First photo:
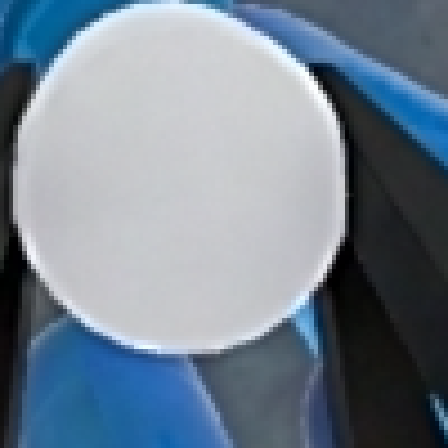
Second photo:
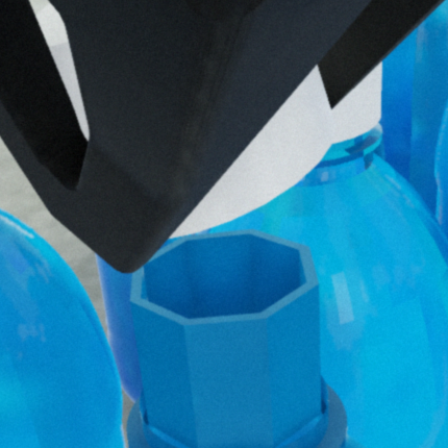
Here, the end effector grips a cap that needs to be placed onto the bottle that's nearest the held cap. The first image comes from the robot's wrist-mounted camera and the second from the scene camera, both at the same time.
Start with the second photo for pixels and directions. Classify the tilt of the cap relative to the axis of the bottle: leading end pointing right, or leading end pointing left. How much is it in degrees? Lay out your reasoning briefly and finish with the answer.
Leading end at (208, 166)
10 mm back along its center line: (179, 94)
If it were straight, that would be at (201, 87)
The difference has a component of 22.6 px left
At about 8.71 px/mm, that's 22.6 / 8.71 = 2.6 mm
Its back end leans asin(2.6 / 10) = 15° that way, so its leading end points right
=> Right, 15°
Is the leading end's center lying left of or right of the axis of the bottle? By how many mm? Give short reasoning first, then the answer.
Leading end at (208, 166), bottle at (220, 273)
Gap along the axis ≈ 15.3 mm
Pushed straight on, it lands at (217, 274)
Its miss has a component of 2.9 px left
Scale that way ≈ 7.74 px/mm
Offset = 2.9 / 7.74 = 0.4 mm
=> Left, 0.4 mm
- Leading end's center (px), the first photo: (168, 137)
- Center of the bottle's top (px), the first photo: (139, 100)
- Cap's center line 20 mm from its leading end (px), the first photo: (178, 177)
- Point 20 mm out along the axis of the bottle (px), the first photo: (183, 153)
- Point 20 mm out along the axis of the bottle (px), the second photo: (208, 129)
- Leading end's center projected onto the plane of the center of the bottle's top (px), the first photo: (136, 99)
